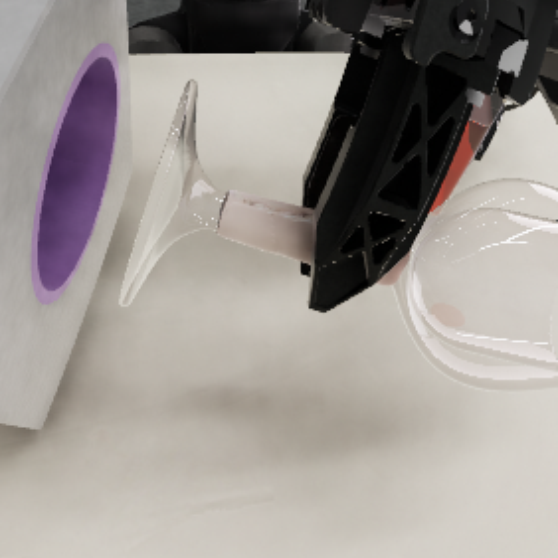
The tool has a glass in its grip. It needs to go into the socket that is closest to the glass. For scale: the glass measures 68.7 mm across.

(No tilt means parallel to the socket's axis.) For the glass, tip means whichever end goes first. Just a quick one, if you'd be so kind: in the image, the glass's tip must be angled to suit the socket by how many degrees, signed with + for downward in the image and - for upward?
+4°
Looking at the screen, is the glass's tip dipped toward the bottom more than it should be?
No
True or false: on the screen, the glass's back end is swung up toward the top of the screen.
False
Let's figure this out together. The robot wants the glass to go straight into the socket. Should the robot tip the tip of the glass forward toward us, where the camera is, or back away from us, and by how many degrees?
Back away from us, 2 degrees.
